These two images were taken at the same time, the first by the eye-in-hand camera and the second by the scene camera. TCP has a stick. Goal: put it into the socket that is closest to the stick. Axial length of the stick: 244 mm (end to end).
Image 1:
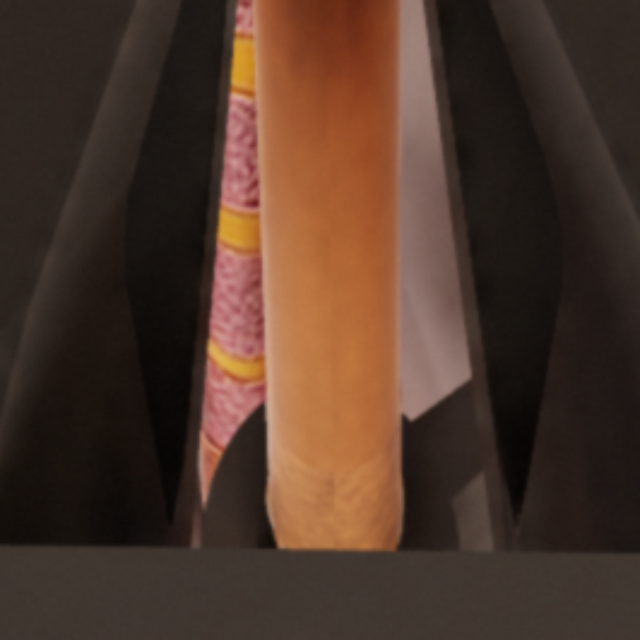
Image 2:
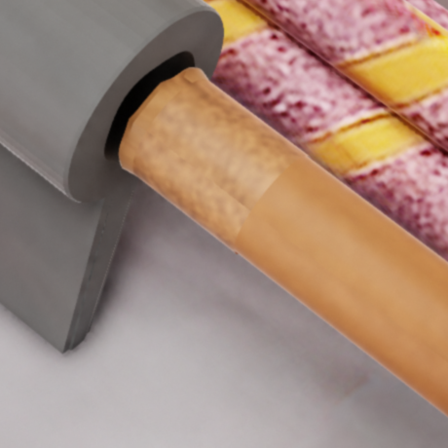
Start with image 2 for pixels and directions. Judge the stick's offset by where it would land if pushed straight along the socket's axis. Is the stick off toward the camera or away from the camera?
away from the camera
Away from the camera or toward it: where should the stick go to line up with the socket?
Toward it
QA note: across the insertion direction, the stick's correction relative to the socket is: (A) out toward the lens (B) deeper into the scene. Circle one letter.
A
